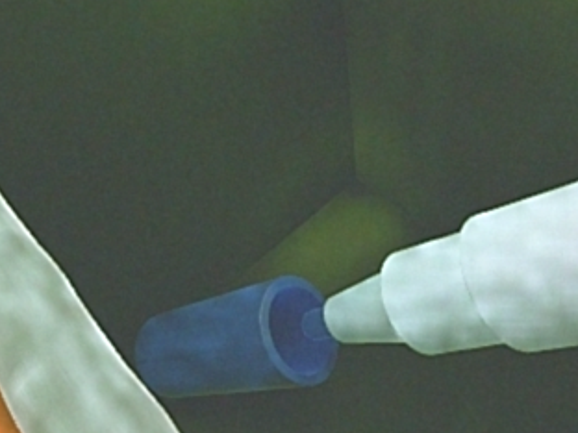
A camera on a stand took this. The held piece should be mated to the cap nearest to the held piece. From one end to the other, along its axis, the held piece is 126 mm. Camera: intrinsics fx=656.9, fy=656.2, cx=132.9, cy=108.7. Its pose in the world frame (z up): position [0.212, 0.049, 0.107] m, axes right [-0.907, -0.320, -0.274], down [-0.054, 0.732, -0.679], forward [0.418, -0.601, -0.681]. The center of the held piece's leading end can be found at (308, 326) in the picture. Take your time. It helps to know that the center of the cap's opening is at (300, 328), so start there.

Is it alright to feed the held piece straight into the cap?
Yes. It's lined up and straight, so slide it straight in.

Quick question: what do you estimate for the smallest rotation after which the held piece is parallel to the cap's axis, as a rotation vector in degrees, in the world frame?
[-1, -1, -1]

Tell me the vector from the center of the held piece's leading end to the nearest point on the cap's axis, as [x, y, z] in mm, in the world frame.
[-0.2, -0.1, -0.3]
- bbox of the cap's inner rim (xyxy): [268, 285, 331, 374]
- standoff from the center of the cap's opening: 1.9 mm
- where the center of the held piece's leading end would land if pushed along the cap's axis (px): (298, 328)
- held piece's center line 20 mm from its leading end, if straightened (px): (432, 302)
